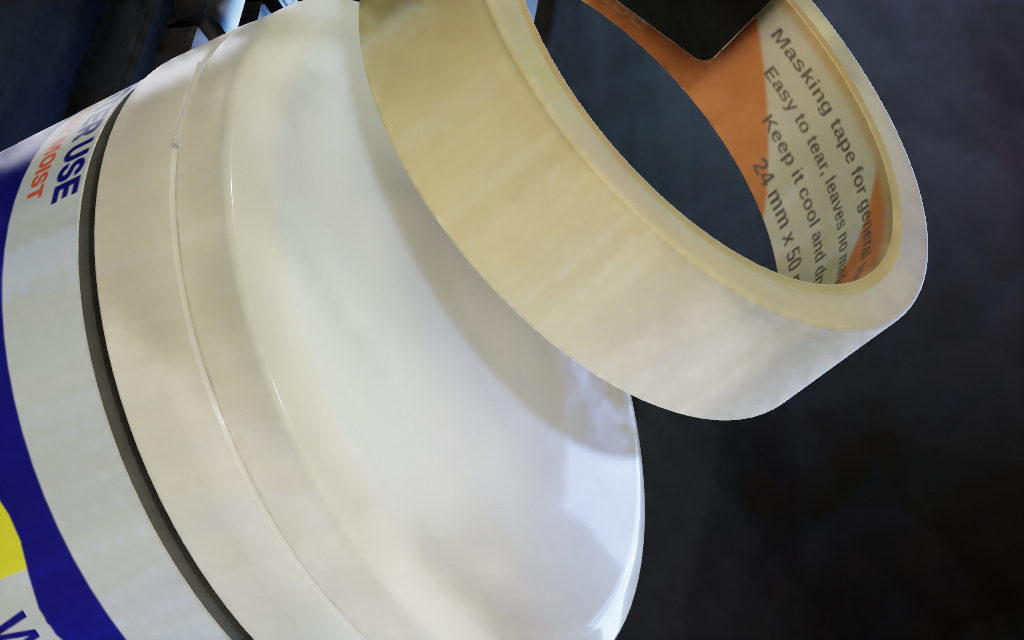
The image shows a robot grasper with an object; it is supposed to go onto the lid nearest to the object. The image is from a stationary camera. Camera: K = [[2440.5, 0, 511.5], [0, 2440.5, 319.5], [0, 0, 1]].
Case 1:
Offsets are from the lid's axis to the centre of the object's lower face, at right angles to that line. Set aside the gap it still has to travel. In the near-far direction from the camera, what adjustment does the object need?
Move it nearer the camera.
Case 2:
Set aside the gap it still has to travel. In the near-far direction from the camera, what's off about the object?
It's too far from the camera.
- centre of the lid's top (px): x=482, y=313
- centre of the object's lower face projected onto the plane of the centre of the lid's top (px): x=516, y=198
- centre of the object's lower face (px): x=597, y=163
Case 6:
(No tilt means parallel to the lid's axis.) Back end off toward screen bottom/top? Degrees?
Toward screen top, 15°
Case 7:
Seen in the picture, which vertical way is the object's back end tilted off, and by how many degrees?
Up, 15°
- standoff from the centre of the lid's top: 14.9 mm
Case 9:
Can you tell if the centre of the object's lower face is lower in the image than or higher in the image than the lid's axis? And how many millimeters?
higher, 14.0 mm
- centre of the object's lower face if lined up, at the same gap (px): x=567, y=278
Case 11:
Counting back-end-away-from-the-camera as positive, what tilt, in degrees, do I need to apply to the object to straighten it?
8 degrees
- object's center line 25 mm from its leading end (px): x=708, y=67
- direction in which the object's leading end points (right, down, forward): [-0.64, 0.54, 0.55]
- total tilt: 17°
